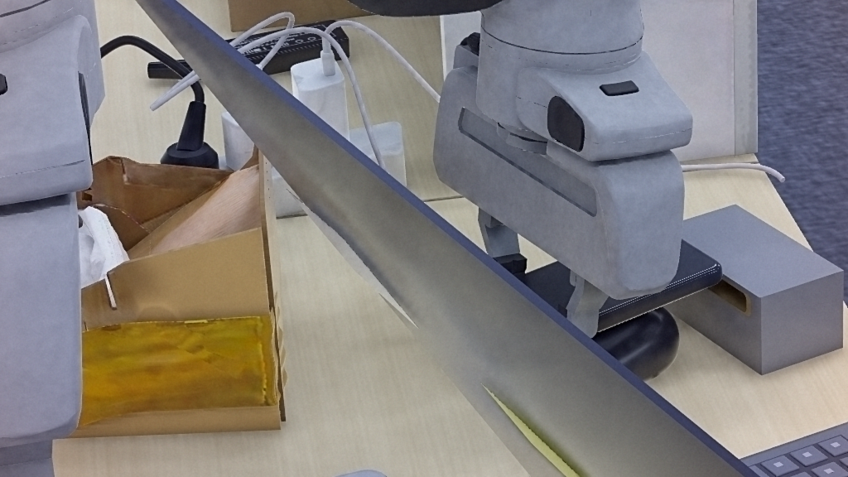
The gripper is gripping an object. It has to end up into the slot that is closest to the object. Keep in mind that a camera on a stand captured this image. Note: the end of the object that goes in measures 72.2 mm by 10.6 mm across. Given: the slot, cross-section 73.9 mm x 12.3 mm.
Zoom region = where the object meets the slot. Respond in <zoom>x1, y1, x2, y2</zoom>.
<zoom>470, 110, 770, 410</zoom>
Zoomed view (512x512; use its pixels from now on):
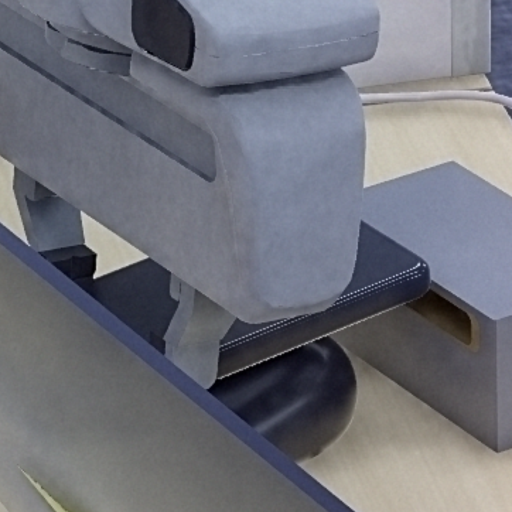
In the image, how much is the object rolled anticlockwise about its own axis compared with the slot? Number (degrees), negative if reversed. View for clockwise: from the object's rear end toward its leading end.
0
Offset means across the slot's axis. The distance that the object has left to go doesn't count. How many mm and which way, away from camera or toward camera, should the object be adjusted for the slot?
4 mm toward the camera.
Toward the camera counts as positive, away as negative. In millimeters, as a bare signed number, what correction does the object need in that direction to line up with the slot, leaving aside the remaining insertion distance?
4
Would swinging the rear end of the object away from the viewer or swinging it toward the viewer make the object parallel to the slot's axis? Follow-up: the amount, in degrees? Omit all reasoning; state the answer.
1 deg toward
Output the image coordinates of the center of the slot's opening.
(408, 290)
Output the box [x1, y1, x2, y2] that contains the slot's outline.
[348, 234, 471, 348]
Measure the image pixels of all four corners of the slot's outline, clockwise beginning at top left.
(348, 234), (471, 316), (471, 348), (349, 266)
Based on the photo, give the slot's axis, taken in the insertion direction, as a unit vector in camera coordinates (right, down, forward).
[0.88, -0.26, 0.40]
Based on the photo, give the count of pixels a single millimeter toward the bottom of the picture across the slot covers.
2.9
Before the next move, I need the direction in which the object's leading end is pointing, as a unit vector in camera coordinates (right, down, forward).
[0.86, -0.33, 0.40]
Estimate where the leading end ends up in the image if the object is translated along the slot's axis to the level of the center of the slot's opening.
(385, 236)
